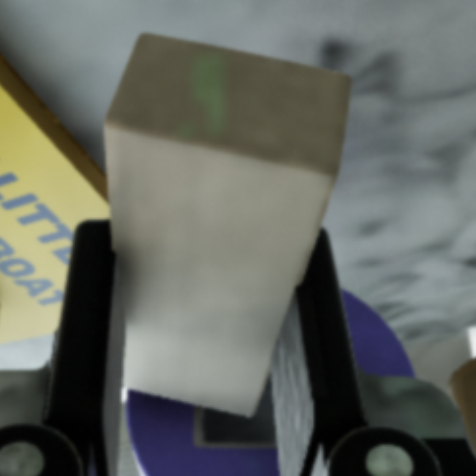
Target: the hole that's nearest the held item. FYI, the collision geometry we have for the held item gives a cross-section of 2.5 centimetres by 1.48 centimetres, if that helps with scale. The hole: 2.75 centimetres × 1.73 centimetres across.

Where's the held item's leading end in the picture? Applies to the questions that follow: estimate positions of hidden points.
(196, 368)
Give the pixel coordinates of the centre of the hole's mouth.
(275, 399)
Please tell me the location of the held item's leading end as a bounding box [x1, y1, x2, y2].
[122, 319, 268, 418]
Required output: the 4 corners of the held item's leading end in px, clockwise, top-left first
(142, 319), (268, 348), (253, 418), (122, 388)
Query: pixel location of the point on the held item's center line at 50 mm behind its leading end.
(216, 222)
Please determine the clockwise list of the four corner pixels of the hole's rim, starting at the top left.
(203, 356), (345, 357), (349, 443), (201, 442)
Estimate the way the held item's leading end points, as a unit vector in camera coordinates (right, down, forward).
[-0.05, 0.50, 0.87]
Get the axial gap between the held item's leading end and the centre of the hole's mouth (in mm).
2 mm
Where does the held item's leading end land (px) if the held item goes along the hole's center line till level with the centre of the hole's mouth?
(196, 371)
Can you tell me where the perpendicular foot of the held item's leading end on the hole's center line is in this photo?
(276, 396)
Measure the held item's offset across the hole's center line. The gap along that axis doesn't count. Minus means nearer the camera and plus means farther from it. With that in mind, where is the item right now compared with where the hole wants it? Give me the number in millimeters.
+4 mm
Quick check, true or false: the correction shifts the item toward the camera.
True
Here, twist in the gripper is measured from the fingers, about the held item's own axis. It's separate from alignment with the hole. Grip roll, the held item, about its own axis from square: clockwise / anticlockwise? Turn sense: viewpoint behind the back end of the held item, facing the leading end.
clockwise
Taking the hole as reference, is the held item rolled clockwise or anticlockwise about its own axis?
clockwise
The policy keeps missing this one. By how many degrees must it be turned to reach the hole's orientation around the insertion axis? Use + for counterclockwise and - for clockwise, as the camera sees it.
12°
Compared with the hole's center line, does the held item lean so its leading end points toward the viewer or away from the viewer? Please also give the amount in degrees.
toward, 1 degree
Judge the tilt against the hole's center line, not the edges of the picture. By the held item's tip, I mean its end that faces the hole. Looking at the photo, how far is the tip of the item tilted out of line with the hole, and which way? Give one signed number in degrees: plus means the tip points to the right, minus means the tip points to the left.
-3°
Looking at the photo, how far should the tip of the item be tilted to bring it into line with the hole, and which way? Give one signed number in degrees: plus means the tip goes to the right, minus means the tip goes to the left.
3°
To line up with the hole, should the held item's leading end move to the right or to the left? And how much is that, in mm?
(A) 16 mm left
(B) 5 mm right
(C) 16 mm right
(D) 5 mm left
C
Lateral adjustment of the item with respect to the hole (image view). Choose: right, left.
Right
